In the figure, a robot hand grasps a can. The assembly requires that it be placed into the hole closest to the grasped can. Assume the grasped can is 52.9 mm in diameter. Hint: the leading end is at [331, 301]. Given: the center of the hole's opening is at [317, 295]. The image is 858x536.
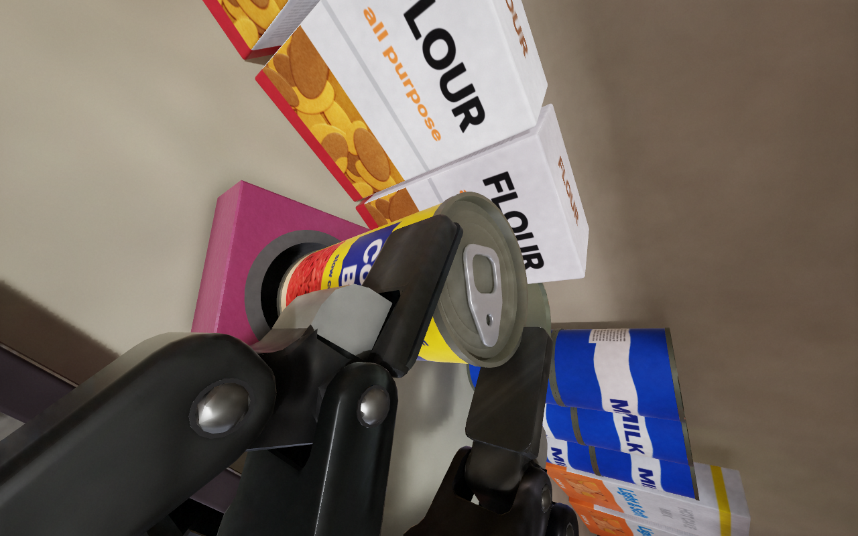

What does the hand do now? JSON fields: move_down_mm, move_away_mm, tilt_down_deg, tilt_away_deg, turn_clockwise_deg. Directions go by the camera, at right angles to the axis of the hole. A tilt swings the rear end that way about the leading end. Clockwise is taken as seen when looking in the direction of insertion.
{"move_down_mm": -3.7, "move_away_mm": -5.1, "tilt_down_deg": 1, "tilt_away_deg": 4, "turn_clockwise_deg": 0}
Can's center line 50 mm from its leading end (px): [397, 290]
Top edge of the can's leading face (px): [325, 249]
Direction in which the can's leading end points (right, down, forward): [-0.74, 0.15, 0.66]
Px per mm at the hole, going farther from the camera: 1.8
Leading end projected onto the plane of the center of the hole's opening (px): [327, 301]
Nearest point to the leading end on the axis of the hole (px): [321, 295]
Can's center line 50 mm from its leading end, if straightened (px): [404, 292]
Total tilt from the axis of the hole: 4 deg
